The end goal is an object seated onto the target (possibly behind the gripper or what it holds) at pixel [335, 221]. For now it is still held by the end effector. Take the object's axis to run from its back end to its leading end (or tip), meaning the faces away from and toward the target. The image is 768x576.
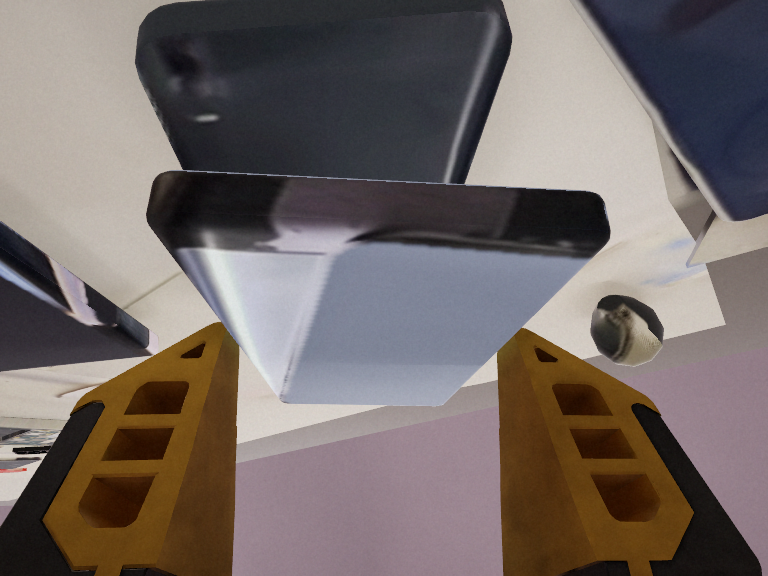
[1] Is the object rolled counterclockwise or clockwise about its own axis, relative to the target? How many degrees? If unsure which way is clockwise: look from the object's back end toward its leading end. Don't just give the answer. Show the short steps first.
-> Across its leading end, its midline runs from [231, 322] to [489, 327]
Matched to the target, that would run from [232, 323] to [490, 326]
So it's rolled about 2° clockwise
Answer: 2° clockwise
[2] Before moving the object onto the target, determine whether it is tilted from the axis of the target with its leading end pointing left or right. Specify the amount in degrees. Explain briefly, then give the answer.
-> Leading end at [363, 325]
10 mm back along its center line: [363, 361]
If it were straight, that would be at [367, 361]
The difference has a component of 4.1 px left
At about 3.87 px/mm, that's 4.1 / 3.87 = 1.1 mm
Its back end leans asin(1.1 / 10) = 6° that way, so its leading end points right
Answer: 6° right
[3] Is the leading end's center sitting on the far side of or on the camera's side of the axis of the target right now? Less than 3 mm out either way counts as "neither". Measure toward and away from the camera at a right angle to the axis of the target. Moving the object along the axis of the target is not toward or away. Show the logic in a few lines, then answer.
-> Leading end at [363, 325], target at [335, 221]
Gap along the axis ≈ 32.2 mm
Pushed straight on, it lands at [352, 220]
Its miss has a component of 0.6 px away from the camera
Scale that way ≈ 1.77 px/mm
Offset = 0.6 / 1.77 = 0.3 mm
Answer: neither
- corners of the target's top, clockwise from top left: [107, 27], [527, 14], [426, 298], [250, 313]
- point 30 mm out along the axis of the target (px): [344, 318]
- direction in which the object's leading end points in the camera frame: [-0.01, -0.92, 0.40]
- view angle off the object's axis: 71°
